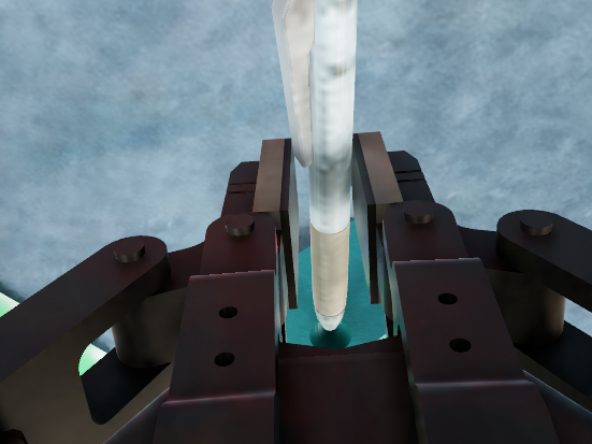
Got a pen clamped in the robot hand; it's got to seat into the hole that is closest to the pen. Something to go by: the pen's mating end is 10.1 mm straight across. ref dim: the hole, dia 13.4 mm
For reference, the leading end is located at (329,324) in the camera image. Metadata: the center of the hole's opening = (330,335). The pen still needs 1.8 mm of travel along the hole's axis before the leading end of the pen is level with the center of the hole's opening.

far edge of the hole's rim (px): (329,319)
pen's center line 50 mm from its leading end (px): (329,229)
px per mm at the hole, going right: 3.2
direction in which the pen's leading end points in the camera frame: [0.04, 0.65, 0.76]
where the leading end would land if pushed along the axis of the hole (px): (330,328)
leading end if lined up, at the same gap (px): (330,331)
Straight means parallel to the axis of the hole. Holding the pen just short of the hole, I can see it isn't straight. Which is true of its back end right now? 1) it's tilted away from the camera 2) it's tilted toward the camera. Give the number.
2
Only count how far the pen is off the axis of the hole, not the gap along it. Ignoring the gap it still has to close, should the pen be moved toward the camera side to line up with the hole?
Yes
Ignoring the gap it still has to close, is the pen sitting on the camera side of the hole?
No
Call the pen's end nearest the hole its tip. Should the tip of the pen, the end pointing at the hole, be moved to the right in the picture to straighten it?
Yes
